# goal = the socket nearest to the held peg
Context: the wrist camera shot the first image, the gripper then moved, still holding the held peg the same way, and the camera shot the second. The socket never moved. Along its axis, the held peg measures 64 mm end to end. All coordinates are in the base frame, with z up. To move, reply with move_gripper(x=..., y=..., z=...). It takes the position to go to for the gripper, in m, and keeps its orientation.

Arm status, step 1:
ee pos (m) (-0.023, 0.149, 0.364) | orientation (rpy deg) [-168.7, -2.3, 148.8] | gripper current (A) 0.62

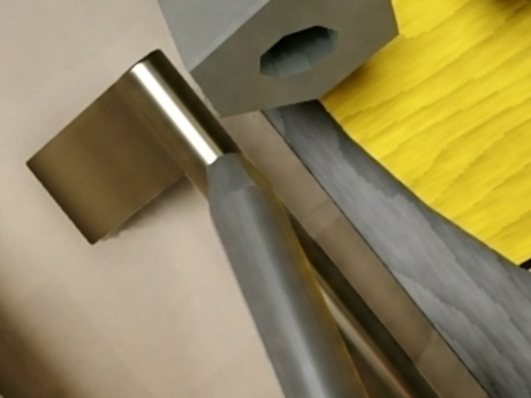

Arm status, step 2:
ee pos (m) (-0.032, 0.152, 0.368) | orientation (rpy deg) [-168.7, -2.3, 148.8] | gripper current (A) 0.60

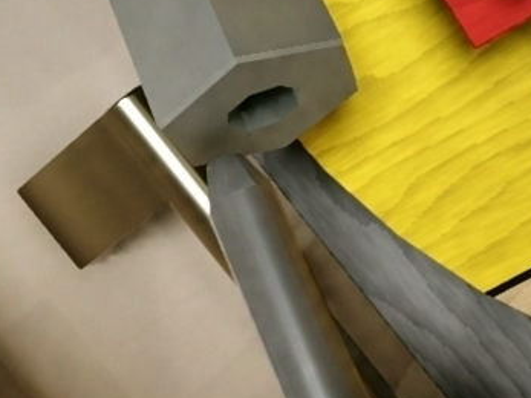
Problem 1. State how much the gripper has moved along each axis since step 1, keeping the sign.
(-0.009, 0.003, 0.004)

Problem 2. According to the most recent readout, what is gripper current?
0.60 A

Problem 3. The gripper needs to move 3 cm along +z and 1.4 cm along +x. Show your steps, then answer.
Now at (-0.032, 0.152, 0.368)
Move by (0.014, 0.000, 0.030)
x: -0.032 + 0.014 = -0.018
y: 0.152 + 0.000 = 0.152
z: 0.368 + 0.030 = 0.398
=> move_gripper(x=-0.018, y=0.152, z=0.398)
